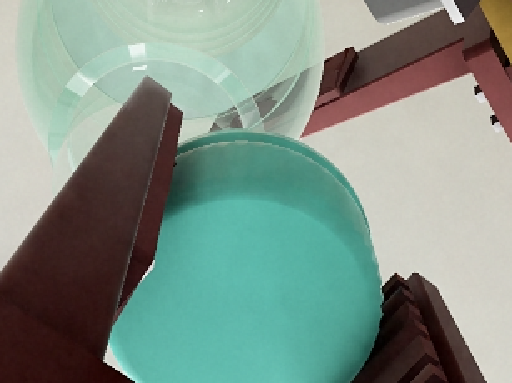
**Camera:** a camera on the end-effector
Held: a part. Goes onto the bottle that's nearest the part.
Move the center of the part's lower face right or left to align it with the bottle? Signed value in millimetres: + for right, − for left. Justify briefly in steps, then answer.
Leading end at x=240, y=253, bottle at x=157, y=151
Gap along the axis ≈ 28.1 mm
Pushed straight on, it lands at x=236, y=165
Its miss has a component of 79.9 px right
Scale that way ≈ 6.43 px/mm
Offset = 79.9 / 6.43 = 12.4 mm
=> -12.4

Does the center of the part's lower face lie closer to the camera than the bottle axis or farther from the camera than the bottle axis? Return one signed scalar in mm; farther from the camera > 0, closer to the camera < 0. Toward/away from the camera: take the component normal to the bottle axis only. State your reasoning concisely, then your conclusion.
Leading end at x=240, y=253, bottle at x=157, y=151
Gap along the axis ≈ 28.1 mm
Pushed straight on, it lands at x=236, y=165
Its miss has a component of 9.6 px farther from the camera
Scale that way ≈ 5.95 px/mm
Offset = 9.6 / 5.95 = 1.6 mm
=> +1.6

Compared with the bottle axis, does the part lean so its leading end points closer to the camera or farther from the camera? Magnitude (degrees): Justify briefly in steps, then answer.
Leading end at x=240, y=253
10 mm back along its center line: x=241, y=288
If it were straight, that would be at x=242, y=294
The difference has a component of 5.6 px closer to the camera
At about 7.14 px/mm, that's 5.6 / 7.14 = 0.8 mm
Its back end leans asin(0.8 / 10) = 5° that way, so its leading end points farther from the camera
=> 5 degrees farther

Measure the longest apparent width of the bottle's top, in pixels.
219

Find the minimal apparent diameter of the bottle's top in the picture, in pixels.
201

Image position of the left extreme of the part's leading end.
x=112, y=245

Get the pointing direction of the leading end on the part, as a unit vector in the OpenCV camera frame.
[0.01, -0.44, 0.90]

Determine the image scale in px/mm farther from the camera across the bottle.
6.0

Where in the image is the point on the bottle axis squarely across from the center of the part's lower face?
x=144, y=237
